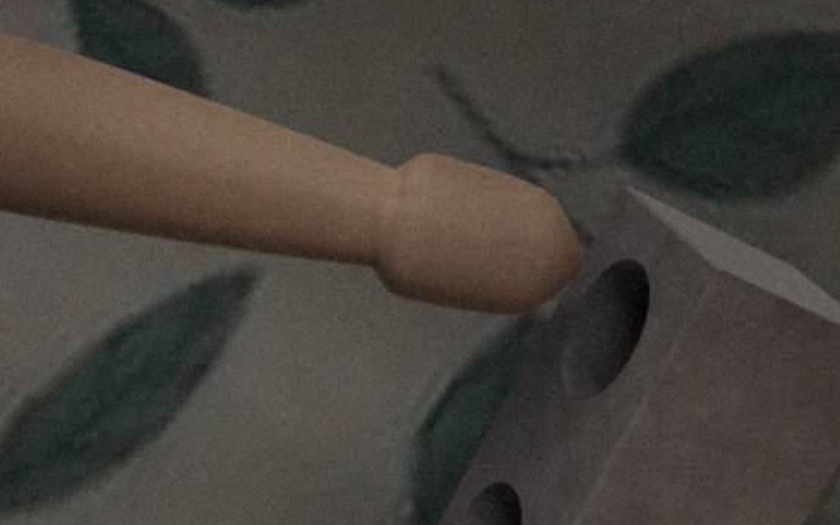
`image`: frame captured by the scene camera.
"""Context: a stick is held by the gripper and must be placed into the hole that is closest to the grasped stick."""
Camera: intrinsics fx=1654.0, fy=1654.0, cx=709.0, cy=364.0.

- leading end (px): (578,264)
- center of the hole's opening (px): (604,329)
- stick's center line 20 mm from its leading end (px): (374,212)
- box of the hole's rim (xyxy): [561, 259, 649, 400]
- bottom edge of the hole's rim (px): (573,398)
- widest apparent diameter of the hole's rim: 150 px
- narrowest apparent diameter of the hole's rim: 70 px
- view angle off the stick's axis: 78°
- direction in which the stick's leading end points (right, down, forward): [0.93, 0.22, 0.30]
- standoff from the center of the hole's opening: 5.6 mm
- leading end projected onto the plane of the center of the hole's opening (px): (625,285)
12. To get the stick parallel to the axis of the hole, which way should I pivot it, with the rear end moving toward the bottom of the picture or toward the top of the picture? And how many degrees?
10° up
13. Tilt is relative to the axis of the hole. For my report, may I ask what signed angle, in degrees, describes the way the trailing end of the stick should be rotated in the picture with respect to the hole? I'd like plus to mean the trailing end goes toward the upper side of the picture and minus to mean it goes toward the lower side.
+10°
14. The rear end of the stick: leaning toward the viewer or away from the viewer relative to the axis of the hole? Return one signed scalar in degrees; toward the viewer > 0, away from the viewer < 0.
-13
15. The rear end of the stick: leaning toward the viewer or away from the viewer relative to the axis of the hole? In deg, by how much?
13° away
